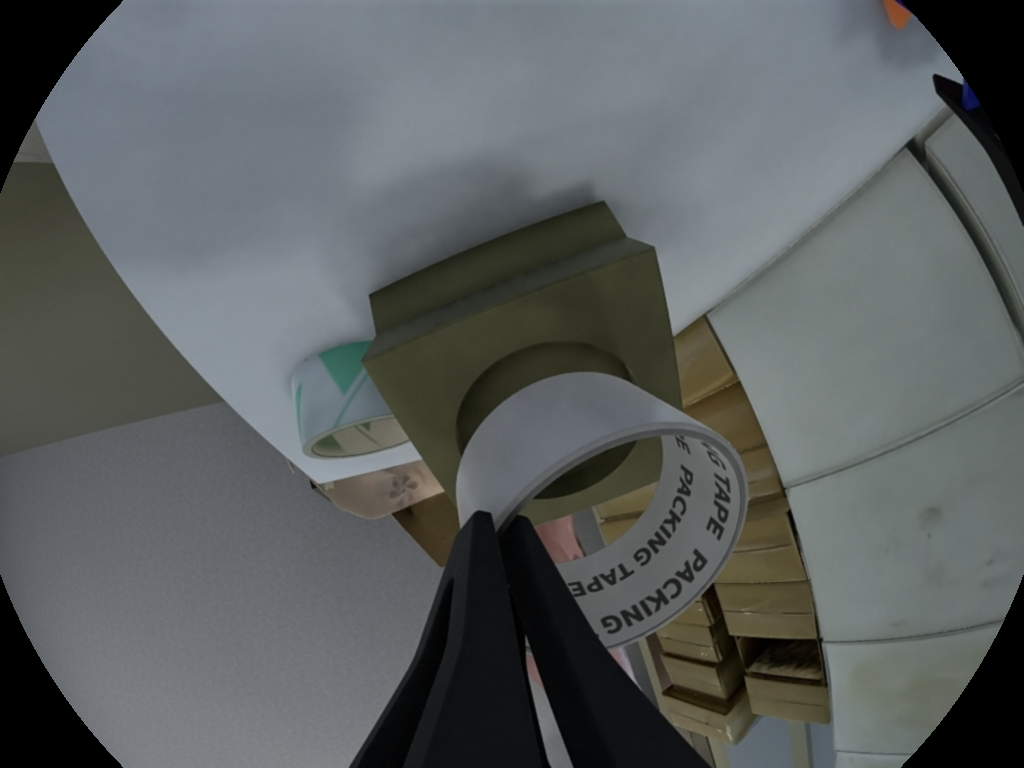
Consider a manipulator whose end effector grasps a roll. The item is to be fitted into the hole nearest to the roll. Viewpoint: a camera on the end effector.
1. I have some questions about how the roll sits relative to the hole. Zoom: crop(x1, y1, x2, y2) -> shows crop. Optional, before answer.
crop(350, 260, 760, 670)
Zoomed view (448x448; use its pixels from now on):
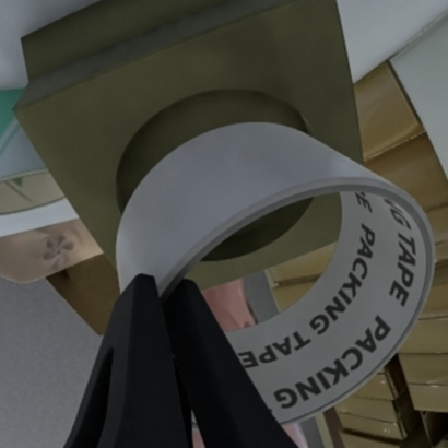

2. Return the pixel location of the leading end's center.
(242, 244)

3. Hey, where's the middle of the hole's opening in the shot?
(222, 187)

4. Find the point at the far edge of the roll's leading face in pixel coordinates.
(270, 323)

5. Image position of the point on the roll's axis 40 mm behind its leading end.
(294, 320)

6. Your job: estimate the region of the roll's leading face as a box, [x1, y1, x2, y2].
[116, 122, 348, 337]

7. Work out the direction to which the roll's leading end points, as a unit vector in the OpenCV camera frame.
[-0.20, -0.27, 0.94]

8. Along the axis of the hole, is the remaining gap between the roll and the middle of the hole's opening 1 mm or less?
No

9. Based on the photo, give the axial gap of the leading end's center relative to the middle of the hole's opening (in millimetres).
33.6 mm

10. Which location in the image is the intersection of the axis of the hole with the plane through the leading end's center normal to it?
(241, 246)

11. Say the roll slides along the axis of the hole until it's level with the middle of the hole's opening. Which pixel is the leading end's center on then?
(223, 185)

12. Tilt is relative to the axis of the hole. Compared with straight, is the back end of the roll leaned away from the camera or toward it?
Toward the camera

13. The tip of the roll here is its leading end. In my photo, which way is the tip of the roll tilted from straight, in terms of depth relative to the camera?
Away from the camera

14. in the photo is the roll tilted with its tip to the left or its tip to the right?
left

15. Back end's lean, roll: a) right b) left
a
